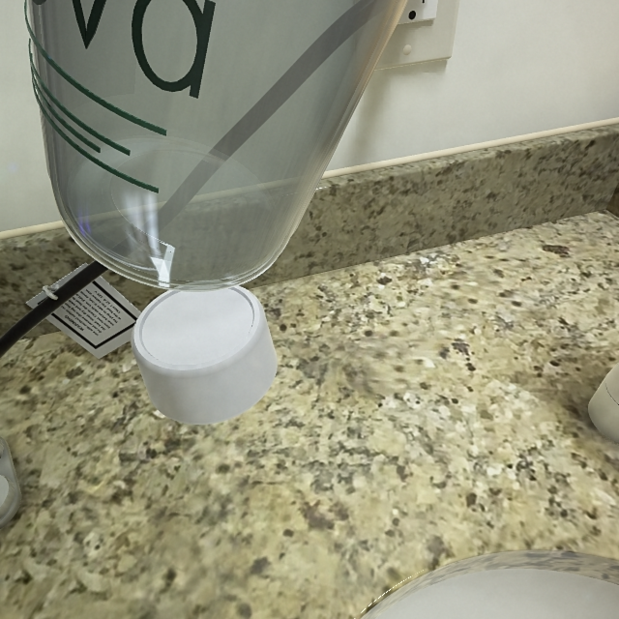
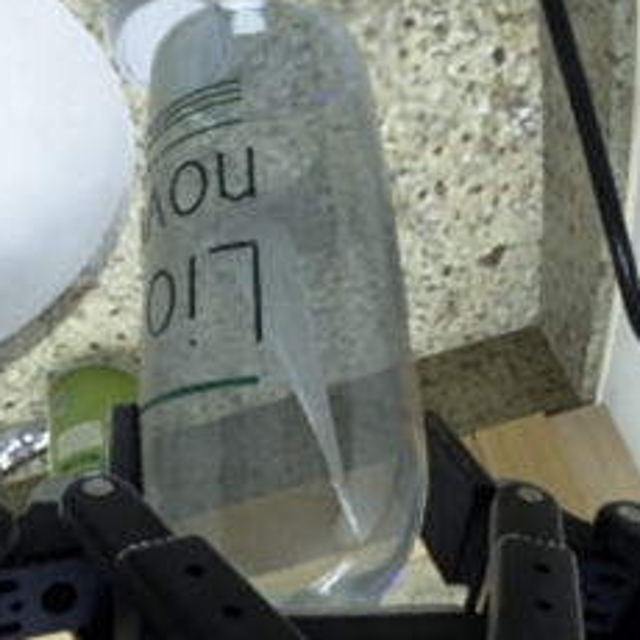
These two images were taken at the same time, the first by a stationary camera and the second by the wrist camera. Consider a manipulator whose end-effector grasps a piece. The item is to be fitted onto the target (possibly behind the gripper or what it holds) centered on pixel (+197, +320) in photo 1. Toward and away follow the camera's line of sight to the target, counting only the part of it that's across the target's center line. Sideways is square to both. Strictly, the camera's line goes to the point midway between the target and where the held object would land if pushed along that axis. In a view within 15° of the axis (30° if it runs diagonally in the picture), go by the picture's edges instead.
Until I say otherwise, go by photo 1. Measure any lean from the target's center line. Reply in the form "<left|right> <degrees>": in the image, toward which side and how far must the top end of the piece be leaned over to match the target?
left 19
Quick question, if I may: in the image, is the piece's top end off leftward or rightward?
It is off 19° rightward.
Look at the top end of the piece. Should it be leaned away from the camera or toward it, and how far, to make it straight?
Away from the camera, 17 degrees
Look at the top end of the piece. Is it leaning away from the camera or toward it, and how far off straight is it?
Toward the camera, 17 degrees
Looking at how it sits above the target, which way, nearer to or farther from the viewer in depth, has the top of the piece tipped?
Toward the viewer
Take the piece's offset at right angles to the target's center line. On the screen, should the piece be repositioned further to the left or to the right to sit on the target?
It should be repositioned further to the left.
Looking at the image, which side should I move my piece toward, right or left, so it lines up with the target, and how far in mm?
Left, 4 mm
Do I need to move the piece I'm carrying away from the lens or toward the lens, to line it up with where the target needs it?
I need to move it toward the lens.
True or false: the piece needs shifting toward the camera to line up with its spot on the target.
True
